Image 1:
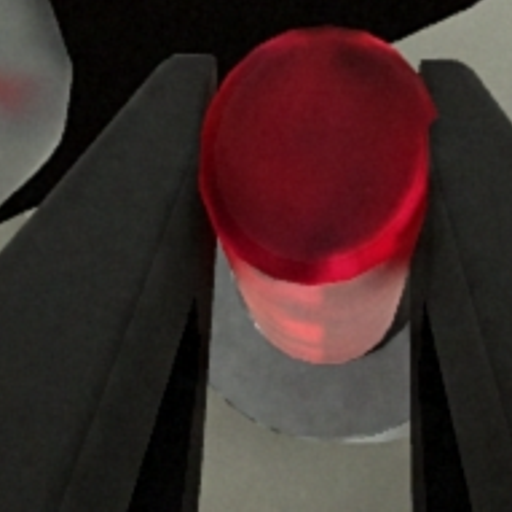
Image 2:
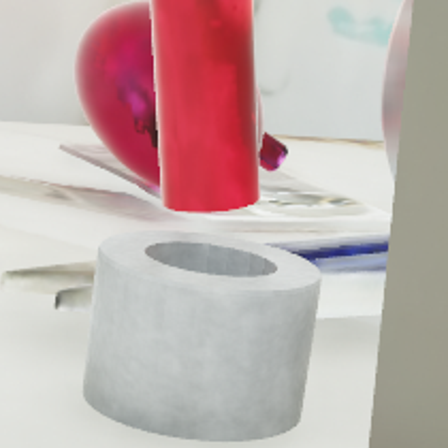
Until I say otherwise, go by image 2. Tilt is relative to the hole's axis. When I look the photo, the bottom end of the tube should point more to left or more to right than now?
left

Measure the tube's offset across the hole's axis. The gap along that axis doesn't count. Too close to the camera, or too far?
Too far.

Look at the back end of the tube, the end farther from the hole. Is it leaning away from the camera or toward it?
Toward it

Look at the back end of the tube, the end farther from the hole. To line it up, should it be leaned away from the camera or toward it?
Away

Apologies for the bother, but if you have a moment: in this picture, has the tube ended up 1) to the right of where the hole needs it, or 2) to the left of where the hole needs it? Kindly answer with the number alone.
2

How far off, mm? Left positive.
1.0 mm

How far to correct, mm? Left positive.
-1.0 mm
